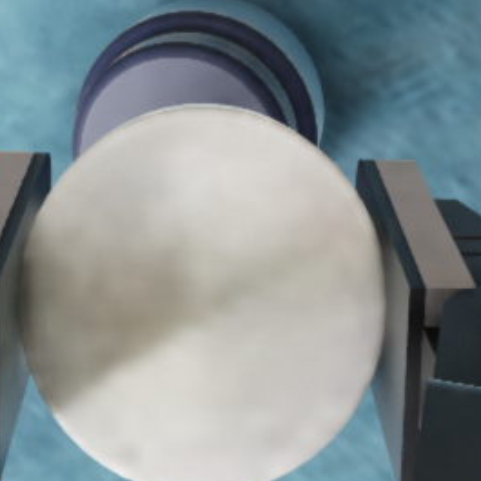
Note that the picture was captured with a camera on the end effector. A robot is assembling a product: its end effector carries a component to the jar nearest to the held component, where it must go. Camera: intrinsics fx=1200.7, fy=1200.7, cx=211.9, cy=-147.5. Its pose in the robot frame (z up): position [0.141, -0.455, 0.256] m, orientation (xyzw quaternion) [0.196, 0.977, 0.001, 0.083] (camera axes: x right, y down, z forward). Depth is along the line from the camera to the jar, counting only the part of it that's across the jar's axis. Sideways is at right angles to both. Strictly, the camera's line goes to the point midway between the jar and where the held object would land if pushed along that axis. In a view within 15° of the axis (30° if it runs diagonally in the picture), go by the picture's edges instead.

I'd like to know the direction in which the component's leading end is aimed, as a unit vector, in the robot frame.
[0.24, 0.13, -0.96]

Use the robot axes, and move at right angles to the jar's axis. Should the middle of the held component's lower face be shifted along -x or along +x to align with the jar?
+x

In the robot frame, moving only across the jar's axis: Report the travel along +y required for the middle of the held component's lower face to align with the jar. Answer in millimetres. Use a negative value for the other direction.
-6.4

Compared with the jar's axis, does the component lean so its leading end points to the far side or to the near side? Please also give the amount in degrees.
Far side, 15.4 deg

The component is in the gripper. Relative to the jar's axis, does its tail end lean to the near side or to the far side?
Near side

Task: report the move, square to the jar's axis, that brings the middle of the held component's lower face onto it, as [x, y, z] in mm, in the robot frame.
[8.6, -6.4, 0.0]

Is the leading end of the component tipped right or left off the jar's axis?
Left

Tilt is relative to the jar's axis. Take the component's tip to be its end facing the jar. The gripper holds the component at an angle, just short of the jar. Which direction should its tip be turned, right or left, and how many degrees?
Right, 3.0 degrees
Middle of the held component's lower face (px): (202, 277)
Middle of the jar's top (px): (178, 157)
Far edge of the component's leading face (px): (118, 437)
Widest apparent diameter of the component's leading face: 357 px
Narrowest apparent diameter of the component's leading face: 339 px
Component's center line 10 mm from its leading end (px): (203, 292)
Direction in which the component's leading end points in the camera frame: [-0.01, 0.17, 0.98]
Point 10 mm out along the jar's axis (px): (164, 177)
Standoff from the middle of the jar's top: 38.8 mm
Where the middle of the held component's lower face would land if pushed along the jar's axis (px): (246, 177)
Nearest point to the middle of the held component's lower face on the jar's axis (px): (116, 250)
